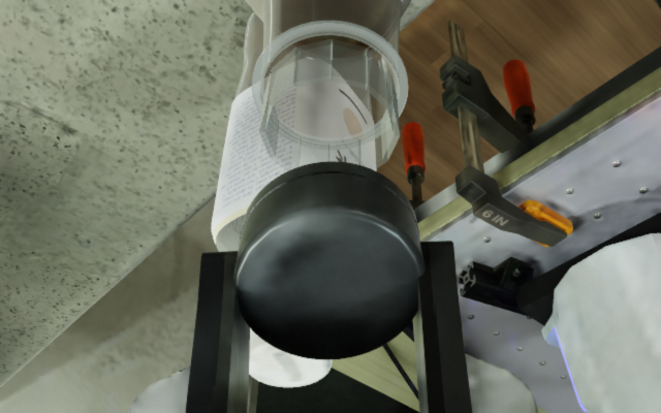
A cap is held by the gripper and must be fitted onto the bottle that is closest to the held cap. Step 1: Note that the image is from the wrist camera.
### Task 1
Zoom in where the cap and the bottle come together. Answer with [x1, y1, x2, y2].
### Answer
[130, 53, 490, 413]
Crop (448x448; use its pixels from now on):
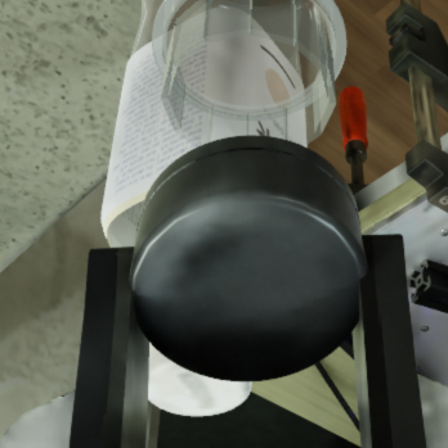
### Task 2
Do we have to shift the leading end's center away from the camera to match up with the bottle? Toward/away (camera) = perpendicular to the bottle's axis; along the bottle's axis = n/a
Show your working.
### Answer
Leading end at (248, 231), bottle at (248, 101)
Gap along the axis ≈ 25.8 mm
Pushed straight on, it lands at (250, 130)
Its miss has a component of 29.4 px away from the camera
Scale that way ≈ 3.9 px/mm
Offset = 29.4 / 3.9 = 7.5 mm
=> No
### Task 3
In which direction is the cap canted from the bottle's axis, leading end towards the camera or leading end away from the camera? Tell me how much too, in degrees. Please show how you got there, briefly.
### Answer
Leading end at (248, 231)
10 mm back along its center line: (247, 265)
If it were straight, that would be at (247, 277)
The difference has a component of 10.0 px towards the camera
At about 3.72 px/mm, that's 10.0 / 3.72 = 2.7 mm
Its back end leans asin(2.7 / 10) = 16° that way, so its leading end points away from the camera
=> 16° away
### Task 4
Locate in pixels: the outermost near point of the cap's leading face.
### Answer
(250, 132)
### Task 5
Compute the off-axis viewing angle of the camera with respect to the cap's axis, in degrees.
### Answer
34
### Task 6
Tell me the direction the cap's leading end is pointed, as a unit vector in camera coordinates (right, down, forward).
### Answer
[0.01, -0.52, 0.85]
